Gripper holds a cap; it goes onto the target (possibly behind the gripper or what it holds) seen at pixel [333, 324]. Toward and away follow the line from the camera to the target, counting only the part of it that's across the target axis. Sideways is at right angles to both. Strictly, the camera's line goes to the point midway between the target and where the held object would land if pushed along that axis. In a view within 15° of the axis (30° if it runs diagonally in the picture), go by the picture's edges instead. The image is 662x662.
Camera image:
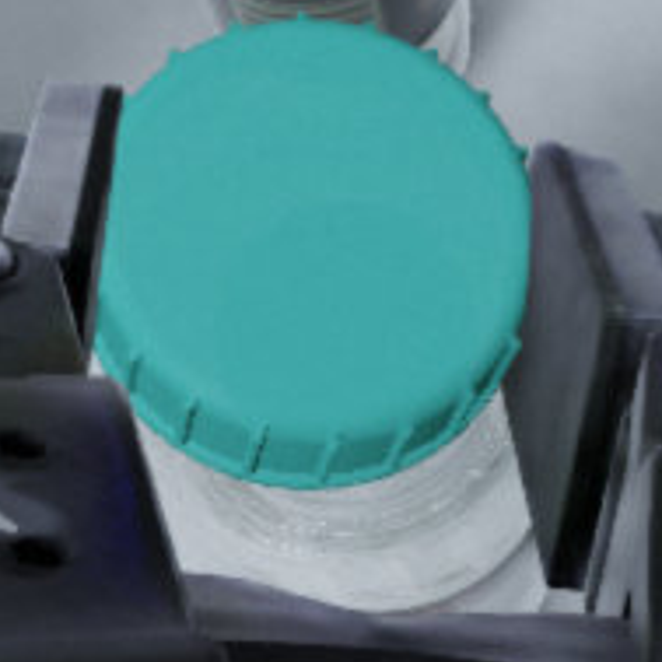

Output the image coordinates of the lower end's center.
[303, 264]
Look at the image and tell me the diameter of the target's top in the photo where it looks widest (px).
484 px
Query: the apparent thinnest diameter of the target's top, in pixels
462 px
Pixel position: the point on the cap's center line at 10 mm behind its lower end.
[316, 220]
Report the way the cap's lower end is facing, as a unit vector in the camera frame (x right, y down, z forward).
[-0.14, 0.44, 0.89]
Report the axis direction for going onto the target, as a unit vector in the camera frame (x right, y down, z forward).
[0.10, 0.37, 0.92]
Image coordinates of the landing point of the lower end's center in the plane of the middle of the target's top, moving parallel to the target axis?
[328, 321]
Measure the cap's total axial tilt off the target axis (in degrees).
14°
